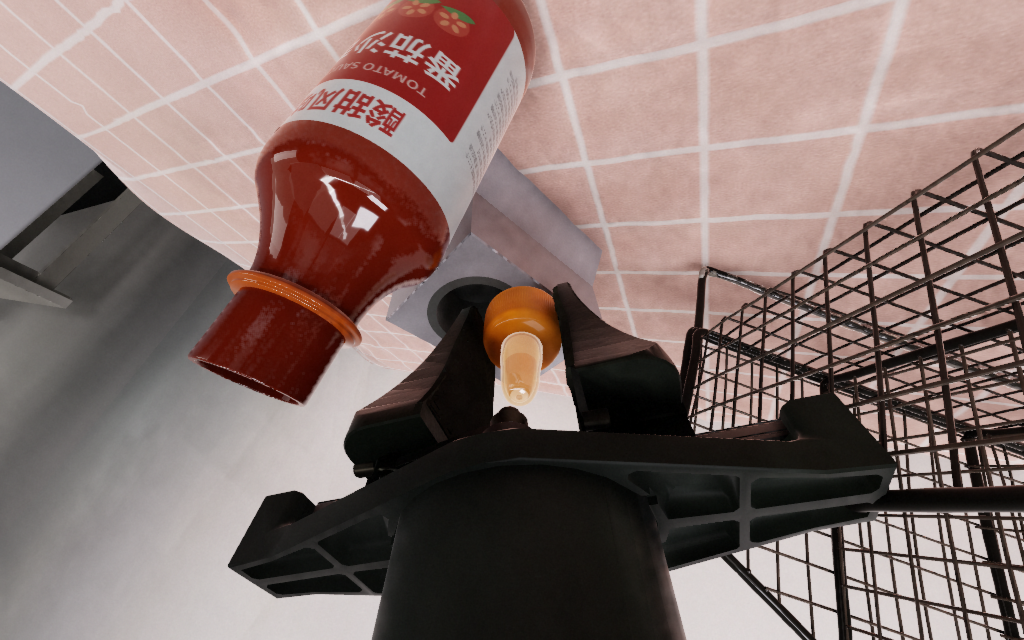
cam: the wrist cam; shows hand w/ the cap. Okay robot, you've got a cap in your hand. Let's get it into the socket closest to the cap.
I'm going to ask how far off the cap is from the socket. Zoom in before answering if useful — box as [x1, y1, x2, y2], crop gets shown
[370, 200, 680, 510]
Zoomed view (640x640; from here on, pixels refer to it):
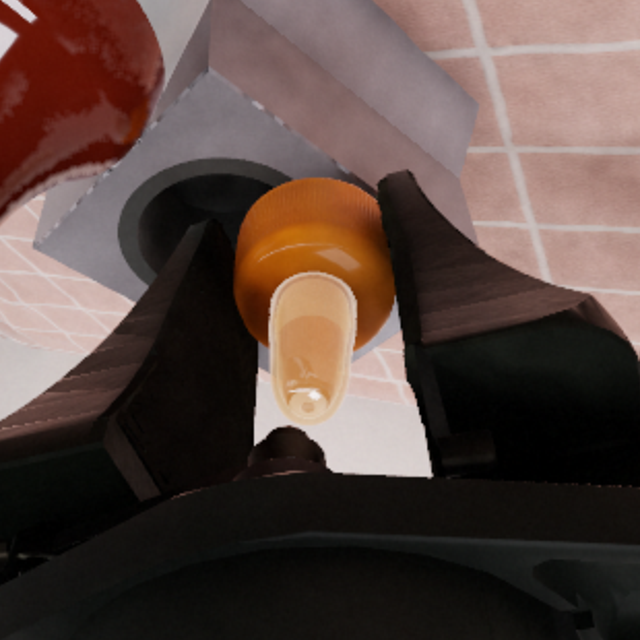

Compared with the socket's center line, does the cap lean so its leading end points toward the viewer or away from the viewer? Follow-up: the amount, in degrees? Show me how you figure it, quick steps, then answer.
If it were straight, the cap would be seen about 44° from end-on
It's seen about 30° from end-on
Its back end leans 44 - 30 = 14° toward the viewer, so its leading end points away from the viewer
So: 14 degrees away

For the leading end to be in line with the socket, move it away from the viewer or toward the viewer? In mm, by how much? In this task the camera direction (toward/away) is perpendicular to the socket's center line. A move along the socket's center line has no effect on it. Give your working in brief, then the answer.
Leading end at (316, 247), socket at (222, 239)
Gap along the axis ≈ 9.4 mm
Pushed straight in, it lands at (313, 217)
Its miss has a component of 19.9 px toward the viewer
Scale that way ≈ 3.44 px/mm
Offset = 19.9 / 3.44 = 5.8 mm
So: 5.8 mm away

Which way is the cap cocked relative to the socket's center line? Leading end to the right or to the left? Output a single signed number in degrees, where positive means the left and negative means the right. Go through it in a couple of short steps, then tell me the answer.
Leading end at (316, 247)
30 mm back along its center line: (315, 334)
If it were straight, that would be at (327, 365)
The difference has a component of 12.3 px to the left
At about 5.71 px/mm, that's 12.3 / 5.71 = 2.2 mm
Its back end leans asin(2.2 / 30) = 4° that way, so its leading end points to the right
So: -4

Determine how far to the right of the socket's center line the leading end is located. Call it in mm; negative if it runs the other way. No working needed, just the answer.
19.7

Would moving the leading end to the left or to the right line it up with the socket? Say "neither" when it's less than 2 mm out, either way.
Left
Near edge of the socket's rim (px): (217, 173)
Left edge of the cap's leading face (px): (238, 247)
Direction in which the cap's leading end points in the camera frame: [0.03, -0.50, 0.87]
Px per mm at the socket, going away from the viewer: 3.4
